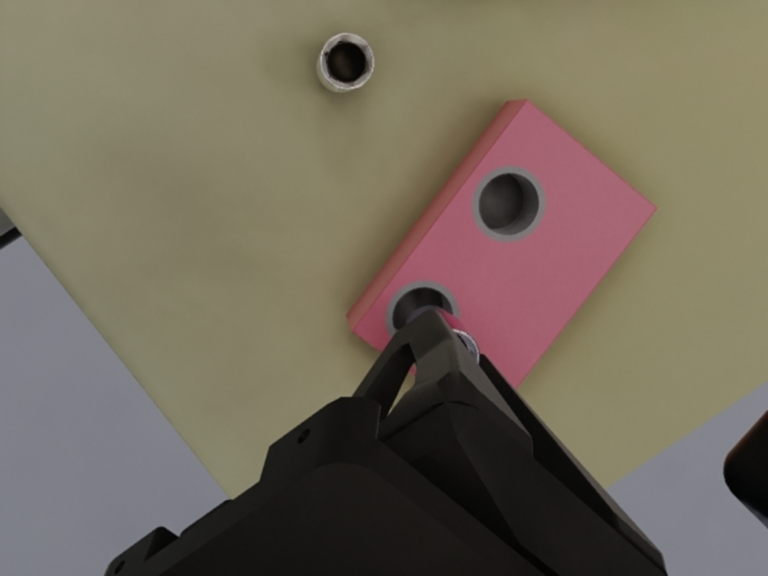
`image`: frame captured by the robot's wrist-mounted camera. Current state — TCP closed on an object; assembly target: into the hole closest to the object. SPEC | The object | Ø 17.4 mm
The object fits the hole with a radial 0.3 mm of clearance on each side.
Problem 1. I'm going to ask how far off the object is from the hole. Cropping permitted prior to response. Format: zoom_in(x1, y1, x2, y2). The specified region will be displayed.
zoom_in(370, 240, 510, 380)
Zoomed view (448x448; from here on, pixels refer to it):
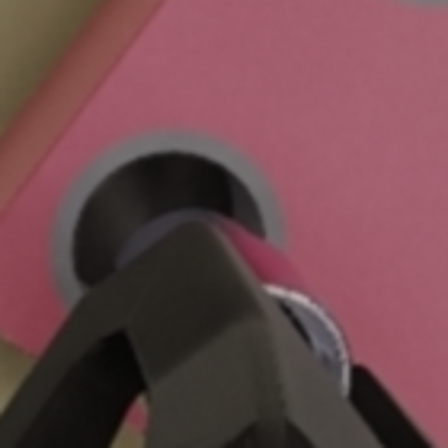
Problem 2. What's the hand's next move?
Tilt the object's tail end 5 degrees up in the image, pivoting on its leading end. Move the object 1.2 mm left and 2.6 mm up in the image. Then guide it straight in.
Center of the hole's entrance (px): (169, 247)
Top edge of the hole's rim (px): (170, 151)
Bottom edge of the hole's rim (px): (168, 343)
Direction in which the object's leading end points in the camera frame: [-0.15, -0.29, 0.95]
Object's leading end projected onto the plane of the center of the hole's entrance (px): (181, 275)
